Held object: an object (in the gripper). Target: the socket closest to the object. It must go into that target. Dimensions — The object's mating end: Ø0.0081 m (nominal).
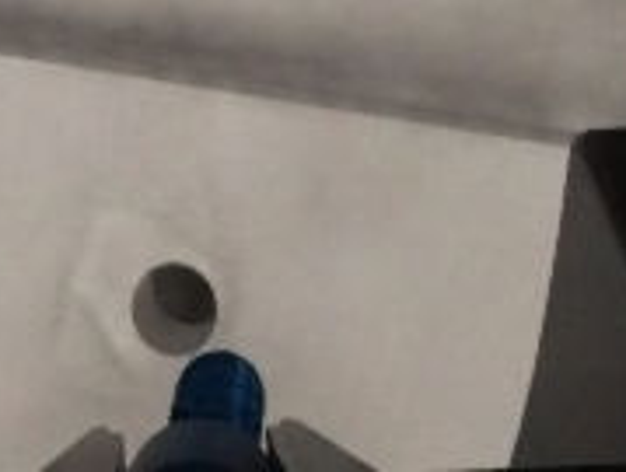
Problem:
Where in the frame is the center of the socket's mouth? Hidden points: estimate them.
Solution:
x=173, y=309
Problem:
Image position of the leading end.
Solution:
x=220, y=393
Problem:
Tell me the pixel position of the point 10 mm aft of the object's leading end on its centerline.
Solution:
x=212, y=442
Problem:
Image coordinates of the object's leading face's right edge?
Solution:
x=265, y=394
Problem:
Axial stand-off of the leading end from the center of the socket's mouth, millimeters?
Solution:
Can't tell exactly from nearly end-on: probably 5 to 27 mm. A side view would settle it.
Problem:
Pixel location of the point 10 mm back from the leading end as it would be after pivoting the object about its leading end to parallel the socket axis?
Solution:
x=207, y=425
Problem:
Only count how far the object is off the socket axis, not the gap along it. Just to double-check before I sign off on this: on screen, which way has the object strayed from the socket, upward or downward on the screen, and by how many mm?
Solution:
Downward, 2 mm
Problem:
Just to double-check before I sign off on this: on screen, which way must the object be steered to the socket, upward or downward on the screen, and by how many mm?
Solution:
Upward, 2 mm
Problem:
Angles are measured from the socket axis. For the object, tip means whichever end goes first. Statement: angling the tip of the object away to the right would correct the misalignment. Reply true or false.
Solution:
true
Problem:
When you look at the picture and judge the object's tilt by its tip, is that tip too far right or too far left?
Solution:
The tip is too far left.
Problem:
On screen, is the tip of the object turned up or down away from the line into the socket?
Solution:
up
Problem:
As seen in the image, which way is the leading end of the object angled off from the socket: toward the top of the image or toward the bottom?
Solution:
top
